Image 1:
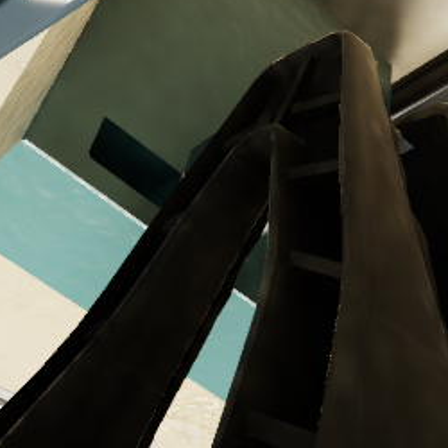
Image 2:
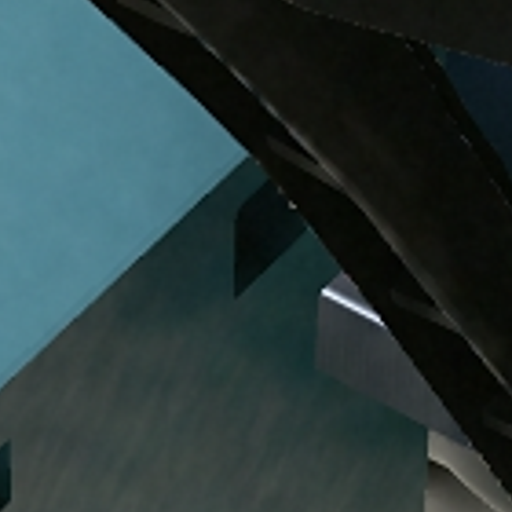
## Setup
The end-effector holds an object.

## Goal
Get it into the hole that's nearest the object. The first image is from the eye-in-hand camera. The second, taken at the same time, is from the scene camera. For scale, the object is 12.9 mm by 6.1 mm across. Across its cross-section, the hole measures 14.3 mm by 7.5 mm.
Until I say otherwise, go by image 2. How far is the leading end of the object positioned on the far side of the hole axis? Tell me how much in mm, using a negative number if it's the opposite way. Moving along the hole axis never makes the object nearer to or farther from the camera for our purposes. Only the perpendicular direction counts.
-9
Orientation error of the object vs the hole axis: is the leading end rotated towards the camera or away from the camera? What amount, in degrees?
0 degrees
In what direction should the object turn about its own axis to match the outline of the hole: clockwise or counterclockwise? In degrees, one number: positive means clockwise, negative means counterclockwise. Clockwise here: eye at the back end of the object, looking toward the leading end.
-1
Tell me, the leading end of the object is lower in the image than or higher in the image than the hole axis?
lower
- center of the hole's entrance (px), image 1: x=136, y=165
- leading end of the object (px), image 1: x=222, y=195
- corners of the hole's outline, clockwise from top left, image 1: x=104, y=116, x=181, y=173, x=168, y=214, x=87, y=155
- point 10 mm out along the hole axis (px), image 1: x=181, y=133
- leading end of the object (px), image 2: x=380, y=271
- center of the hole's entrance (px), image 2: x=302, y=191
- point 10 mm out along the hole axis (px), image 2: x=438, y=257
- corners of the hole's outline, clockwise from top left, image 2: x=235, y=210, x=371, y=82, x=367, y=172, x=233, y=300
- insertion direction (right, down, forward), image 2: [-0.78, -0.41, 0.48]
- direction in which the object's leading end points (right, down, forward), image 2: [-0.77, -0.43, 0.48]
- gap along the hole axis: 11 mm
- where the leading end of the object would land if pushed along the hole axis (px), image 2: x=228, y=197
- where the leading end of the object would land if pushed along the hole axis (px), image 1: x=169, y=227
